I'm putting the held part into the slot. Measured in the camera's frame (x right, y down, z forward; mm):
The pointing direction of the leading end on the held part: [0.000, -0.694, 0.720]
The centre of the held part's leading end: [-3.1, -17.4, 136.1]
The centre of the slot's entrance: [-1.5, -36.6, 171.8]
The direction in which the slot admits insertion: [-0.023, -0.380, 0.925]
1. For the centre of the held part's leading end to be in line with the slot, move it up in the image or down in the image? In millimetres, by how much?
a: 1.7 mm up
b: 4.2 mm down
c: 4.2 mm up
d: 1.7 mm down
c
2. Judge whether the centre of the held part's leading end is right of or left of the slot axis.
Left
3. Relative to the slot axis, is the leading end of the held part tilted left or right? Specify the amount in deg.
Right, 1°
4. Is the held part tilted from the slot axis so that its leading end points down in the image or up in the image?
Up
